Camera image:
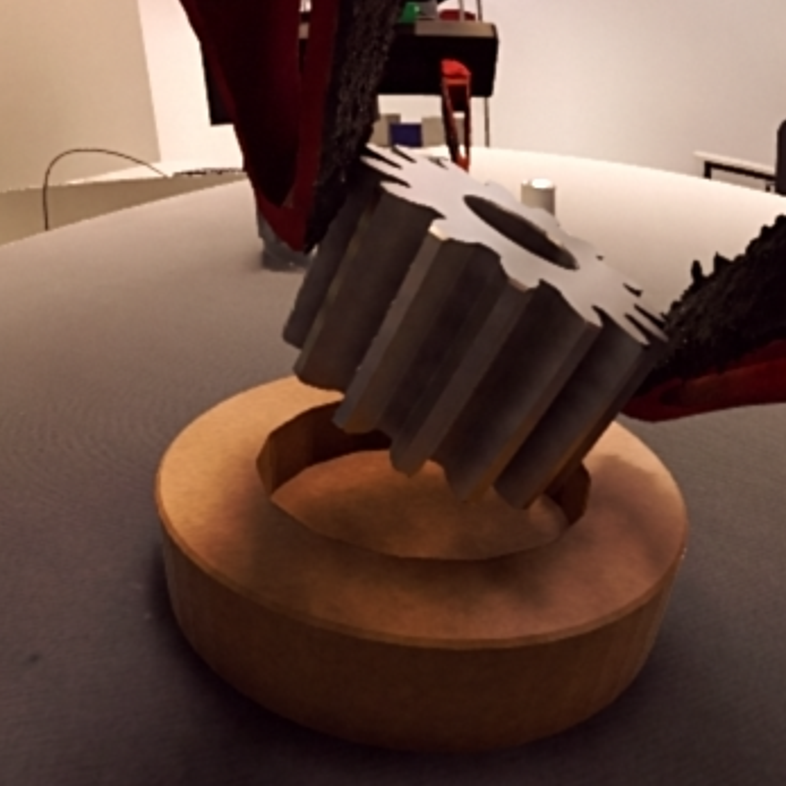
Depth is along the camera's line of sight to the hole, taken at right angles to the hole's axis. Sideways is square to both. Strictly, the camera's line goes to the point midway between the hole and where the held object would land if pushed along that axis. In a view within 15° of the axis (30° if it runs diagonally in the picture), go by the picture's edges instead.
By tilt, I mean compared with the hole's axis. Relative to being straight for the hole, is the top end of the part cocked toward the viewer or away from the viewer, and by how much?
Toward the viewer, 7.3°
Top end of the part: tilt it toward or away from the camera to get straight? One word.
away
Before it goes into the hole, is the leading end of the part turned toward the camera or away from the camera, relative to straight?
away
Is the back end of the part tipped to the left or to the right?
right
